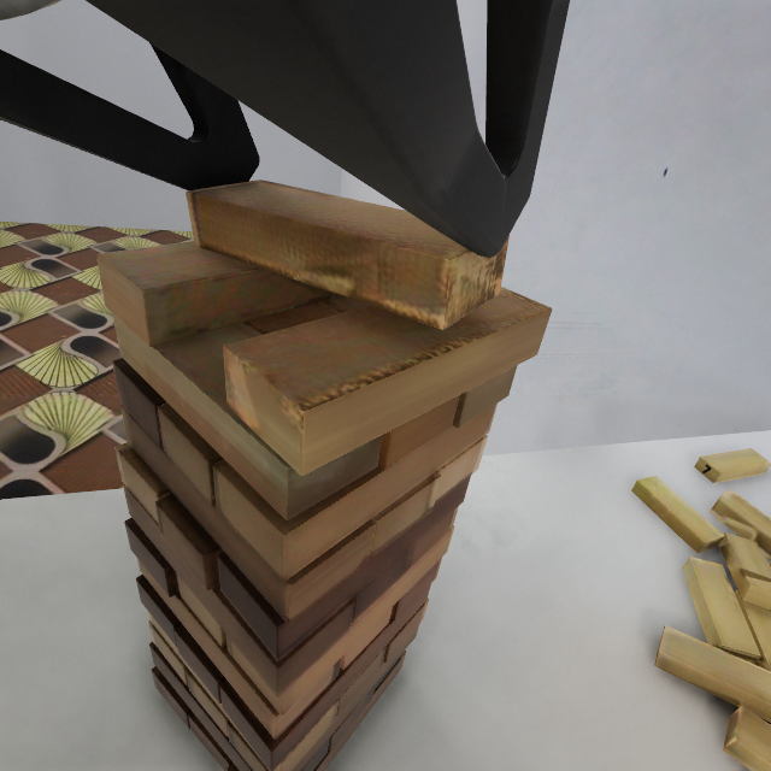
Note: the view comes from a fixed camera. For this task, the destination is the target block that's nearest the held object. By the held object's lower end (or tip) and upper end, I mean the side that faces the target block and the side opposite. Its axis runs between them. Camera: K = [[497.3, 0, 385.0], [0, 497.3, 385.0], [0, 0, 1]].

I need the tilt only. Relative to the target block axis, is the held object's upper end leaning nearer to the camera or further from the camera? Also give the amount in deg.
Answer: 1° further
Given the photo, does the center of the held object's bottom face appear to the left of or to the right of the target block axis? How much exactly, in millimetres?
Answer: 1.2 mm right
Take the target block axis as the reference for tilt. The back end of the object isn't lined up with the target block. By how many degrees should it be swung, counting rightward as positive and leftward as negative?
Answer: +5°
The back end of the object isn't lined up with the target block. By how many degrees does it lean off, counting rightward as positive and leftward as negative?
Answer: -5°
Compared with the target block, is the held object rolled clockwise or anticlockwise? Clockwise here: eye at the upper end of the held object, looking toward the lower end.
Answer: anticlockwise
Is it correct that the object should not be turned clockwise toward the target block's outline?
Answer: No
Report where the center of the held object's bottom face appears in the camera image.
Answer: (334, 268)
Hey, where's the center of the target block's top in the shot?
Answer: (324, 332)
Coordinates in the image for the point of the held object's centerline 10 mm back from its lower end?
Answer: (333, 222)
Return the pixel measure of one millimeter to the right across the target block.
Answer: 4.3
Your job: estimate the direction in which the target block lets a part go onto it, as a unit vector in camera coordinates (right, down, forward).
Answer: [-0.13, 0.83, 0.54]
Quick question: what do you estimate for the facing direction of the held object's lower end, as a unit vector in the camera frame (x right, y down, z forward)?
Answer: [-0.04, 0.84, 0.53]
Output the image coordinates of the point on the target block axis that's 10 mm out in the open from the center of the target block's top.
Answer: (327, 293)
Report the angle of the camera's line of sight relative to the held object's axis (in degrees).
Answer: 71
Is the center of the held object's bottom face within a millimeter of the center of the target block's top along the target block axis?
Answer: no
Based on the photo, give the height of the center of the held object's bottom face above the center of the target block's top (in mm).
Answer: 15.5
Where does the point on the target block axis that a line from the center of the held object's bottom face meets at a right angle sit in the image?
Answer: (328, 269)
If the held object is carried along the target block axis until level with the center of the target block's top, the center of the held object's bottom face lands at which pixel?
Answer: (329, 331)
